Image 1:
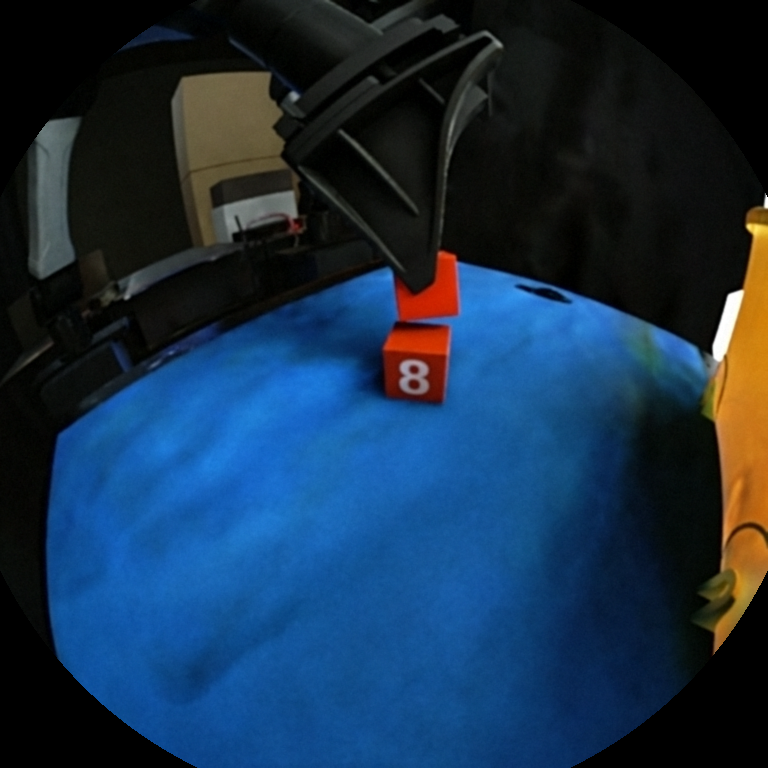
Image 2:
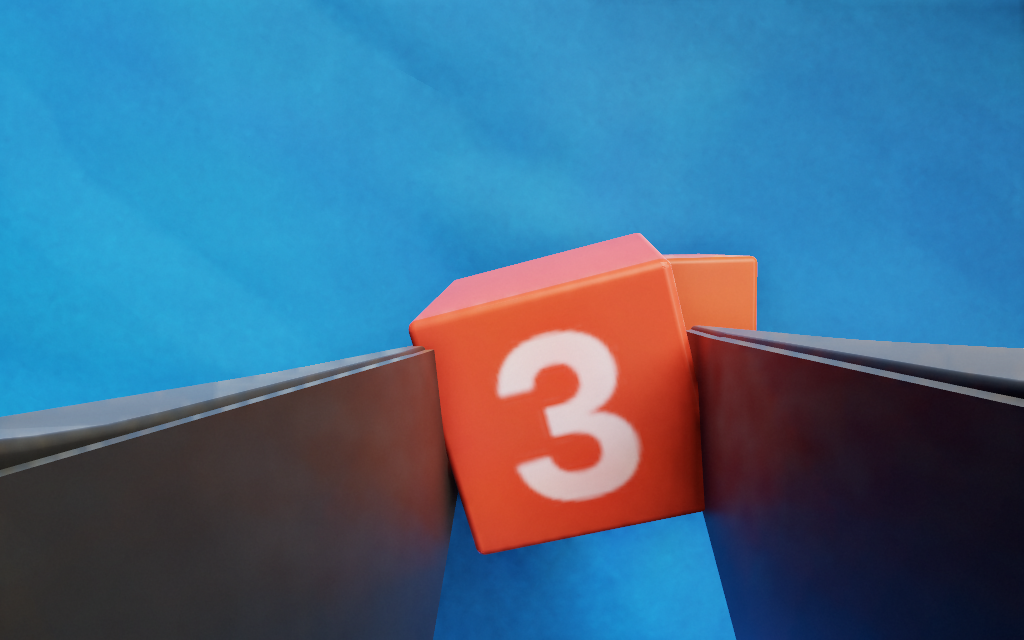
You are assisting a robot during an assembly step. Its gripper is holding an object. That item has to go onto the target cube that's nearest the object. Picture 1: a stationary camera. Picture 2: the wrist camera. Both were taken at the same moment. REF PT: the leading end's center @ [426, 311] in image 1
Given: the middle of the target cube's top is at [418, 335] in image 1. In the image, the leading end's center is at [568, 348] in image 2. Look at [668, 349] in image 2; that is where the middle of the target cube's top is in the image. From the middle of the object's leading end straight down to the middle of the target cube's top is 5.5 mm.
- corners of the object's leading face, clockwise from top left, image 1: [397, 307], [448, 302], [459, 316], [399, 322]
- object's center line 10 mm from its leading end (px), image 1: [424, 292]
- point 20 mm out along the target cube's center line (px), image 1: [418, 296]
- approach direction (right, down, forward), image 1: [0.06, 0.79, 0.61]
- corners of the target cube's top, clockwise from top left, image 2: [576, 260], [760, 255], [757, 435], [579, 441]
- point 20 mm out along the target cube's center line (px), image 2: [708, 372]
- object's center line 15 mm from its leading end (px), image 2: [568, 378]
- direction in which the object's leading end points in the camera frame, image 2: [0.09, -0.22, 0.97]
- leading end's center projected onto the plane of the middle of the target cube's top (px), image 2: [564, 343]
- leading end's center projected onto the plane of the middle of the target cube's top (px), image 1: [426, 320]
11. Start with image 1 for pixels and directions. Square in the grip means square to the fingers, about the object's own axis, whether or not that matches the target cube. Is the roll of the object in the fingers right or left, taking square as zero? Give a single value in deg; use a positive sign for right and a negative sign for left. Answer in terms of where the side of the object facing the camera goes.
10.6
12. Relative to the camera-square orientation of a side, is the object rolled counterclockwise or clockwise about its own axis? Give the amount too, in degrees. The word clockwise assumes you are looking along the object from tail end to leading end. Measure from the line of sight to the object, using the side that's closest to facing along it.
counterclockwise, 5.5 deg
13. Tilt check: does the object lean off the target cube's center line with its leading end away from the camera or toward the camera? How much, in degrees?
toward, 7.9 deg
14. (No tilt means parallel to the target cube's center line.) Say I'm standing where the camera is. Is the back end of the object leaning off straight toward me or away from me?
Away
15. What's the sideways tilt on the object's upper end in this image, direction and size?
Left, 5.4°
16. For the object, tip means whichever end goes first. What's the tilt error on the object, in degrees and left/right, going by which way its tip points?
5.4° right
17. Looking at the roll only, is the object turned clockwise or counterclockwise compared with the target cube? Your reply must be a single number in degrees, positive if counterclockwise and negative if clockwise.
13.6
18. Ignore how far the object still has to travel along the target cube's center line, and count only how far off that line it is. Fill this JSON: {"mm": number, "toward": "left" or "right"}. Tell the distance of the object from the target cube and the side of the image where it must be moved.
{"mm": 4, "toward": "left"}
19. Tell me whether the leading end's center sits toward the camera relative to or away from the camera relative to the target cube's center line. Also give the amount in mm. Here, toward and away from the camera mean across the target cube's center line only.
away, 17 mm
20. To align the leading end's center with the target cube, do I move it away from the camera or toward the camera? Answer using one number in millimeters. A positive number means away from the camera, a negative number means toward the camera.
-17
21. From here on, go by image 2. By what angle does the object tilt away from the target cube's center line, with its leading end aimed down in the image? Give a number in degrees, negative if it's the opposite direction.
-6.5
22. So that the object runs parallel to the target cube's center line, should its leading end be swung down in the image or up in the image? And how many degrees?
down, 6.5 deg
